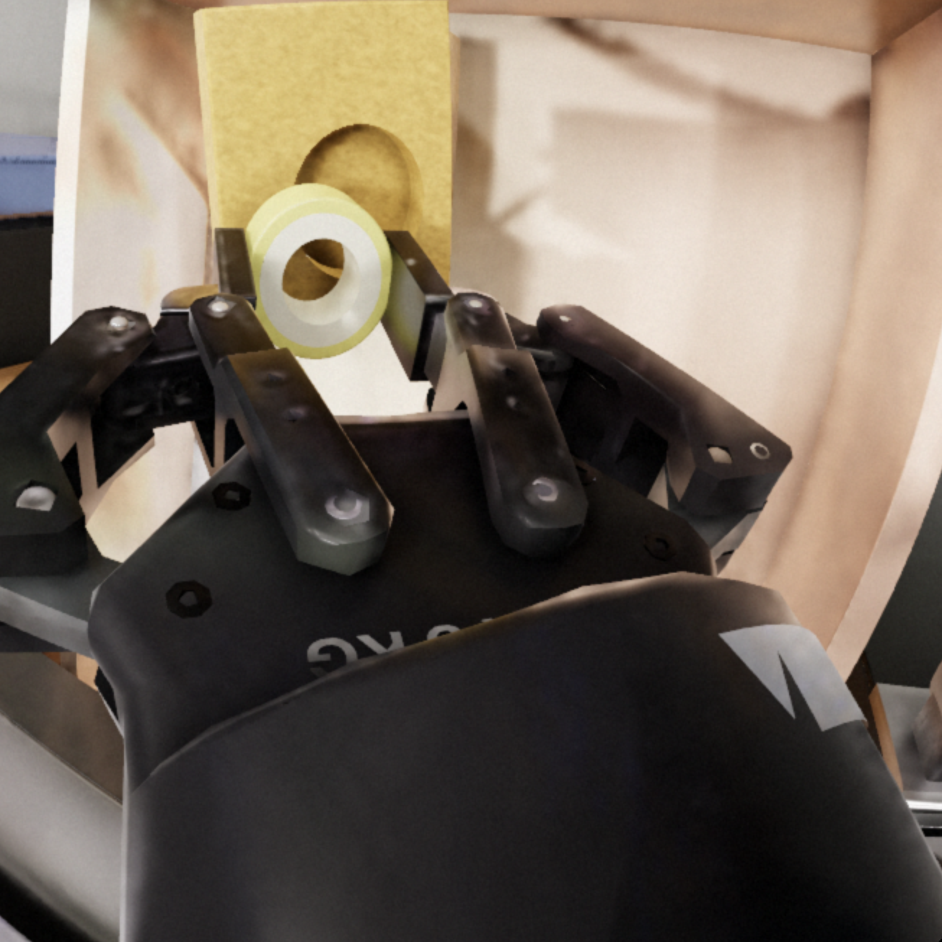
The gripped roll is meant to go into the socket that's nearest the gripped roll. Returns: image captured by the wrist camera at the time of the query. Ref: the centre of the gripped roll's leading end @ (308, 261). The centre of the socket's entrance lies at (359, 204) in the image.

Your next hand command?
Swing the gripped roll's tail end 4 degrees right, pivoting on its leading end. Shift the gripped roll 16.8 mm right and 12.1 mm up in the image. Then push it straight in.
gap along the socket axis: 11.0 mm
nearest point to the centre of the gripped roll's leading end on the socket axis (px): (373, 214)
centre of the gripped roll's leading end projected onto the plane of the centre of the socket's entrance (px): (298, 248)
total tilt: 4 degrees
